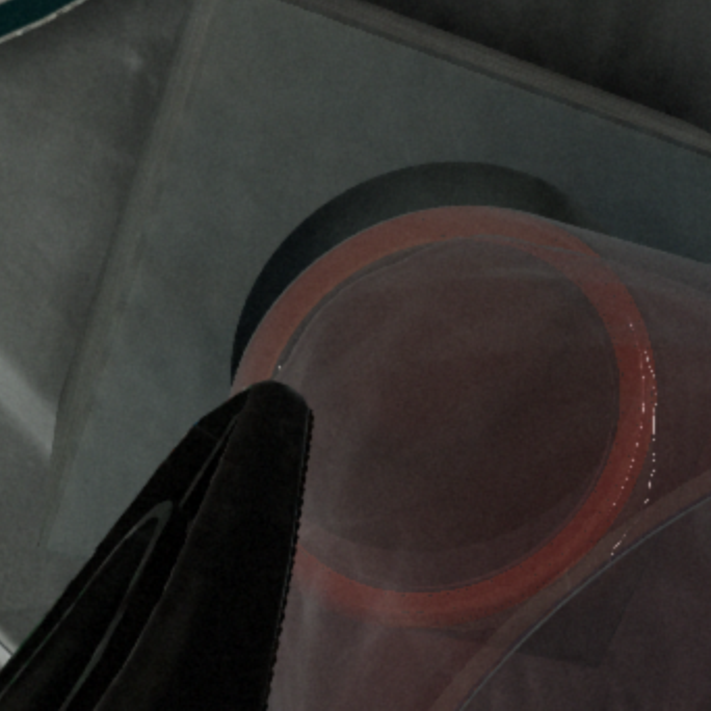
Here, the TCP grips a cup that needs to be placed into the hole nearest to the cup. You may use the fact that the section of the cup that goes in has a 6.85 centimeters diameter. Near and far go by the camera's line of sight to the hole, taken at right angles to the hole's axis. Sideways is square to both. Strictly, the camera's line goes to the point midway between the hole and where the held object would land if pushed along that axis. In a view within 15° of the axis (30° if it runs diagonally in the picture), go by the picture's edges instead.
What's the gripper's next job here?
Swing the cup's rear end 6 degrees left, pivoting on its leading end. Move the cup 4 mm right and 10 mm away from the camera. Then push it straight in.

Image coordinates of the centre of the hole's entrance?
[443, 367]

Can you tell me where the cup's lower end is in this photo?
[446, 422]

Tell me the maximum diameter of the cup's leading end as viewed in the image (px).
448 px

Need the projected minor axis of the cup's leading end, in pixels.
394 px

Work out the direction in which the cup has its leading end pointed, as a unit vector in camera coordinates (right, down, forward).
[-0.27, -0.28, 0.92]

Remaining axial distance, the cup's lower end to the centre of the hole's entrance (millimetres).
34 mm

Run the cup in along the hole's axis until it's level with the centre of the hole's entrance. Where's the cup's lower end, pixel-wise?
[398, 331]
